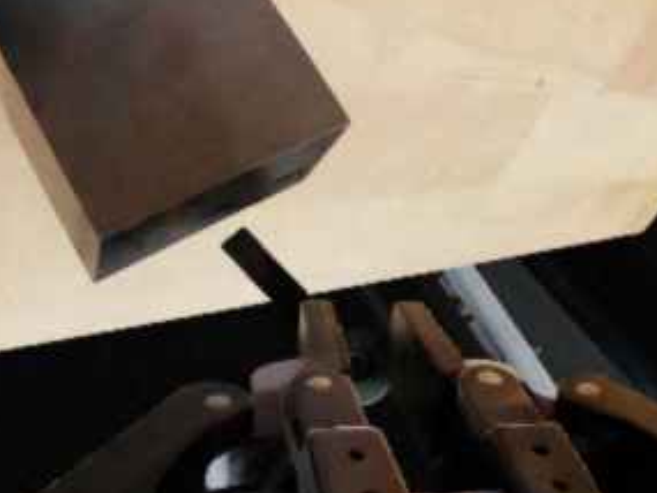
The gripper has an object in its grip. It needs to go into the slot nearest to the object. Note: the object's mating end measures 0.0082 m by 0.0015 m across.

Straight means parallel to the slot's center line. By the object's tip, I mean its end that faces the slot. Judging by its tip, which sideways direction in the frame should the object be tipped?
Right
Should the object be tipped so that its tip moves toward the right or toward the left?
Its tip should move toward the right.
